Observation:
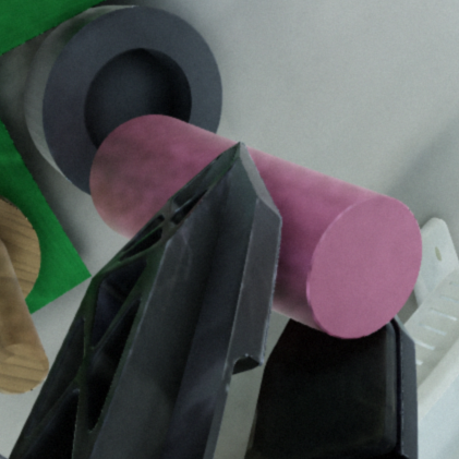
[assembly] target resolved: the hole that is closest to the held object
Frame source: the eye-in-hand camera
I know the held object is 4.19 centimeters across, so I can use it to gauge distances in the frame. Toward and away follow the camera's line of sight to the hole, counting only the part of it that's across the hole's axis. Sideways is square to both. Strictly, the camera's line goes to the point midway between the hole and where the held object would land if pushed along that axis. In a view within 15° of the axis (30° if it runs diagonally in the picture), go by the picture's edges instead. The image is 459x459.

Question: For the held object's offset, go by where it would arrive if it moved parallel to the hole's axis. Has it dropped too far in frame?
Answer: Yes

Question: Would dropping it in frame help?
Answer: No

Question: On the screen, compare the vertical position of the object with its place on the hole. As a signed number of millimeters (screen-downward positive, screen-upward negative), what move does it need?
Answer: -20.2 mm

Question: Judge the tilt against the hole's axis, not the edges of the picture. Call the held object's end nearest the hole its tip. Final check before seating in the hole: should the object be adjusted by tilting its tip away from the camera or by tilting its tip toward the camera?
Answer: It should be adjusted by tilting its tip 12° toward the camera.

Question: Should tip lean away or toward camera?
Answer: toward

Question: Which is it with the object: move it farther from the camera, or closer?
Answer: Move it farther from the camera, 1.7 mm.

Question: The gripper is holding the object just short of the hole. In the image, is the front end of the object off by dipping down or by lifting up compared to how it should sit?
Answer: down
